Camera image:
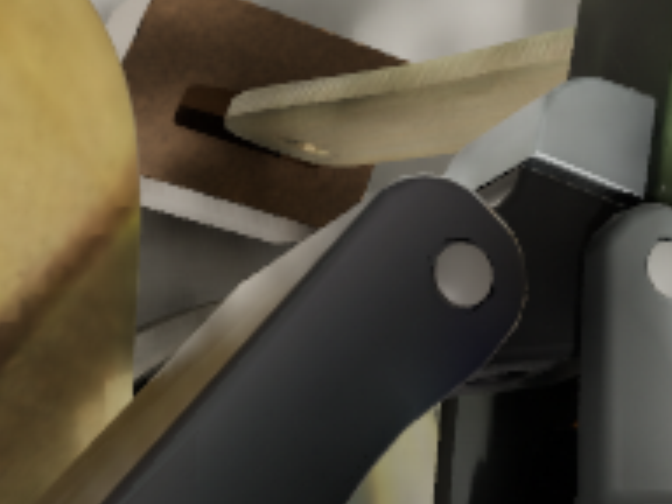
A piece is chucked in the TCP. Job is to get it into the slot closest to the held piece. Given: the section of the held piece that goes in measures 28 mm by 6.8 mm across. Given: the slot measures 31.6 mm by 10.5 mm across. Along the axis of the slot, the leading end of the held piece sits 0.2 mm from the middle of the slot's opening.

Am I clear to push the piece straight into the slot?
No. Swing the piece's rear end 3 deg to the near side, pivoting on its leading end. Roll it 3 deg counterclockwise, as seen from its rear end. Shift the piece 3.1 mm toward the top of the picture and 2.0 mm to the near side. Then slide it straight in.
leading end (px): (270, 134)
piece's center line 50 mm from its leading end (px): (364, 114)
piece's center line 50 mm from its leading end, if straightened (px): (347, 111)
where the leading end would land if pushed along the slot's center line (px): (270, 134)
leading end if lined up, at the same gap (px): (256, 124)
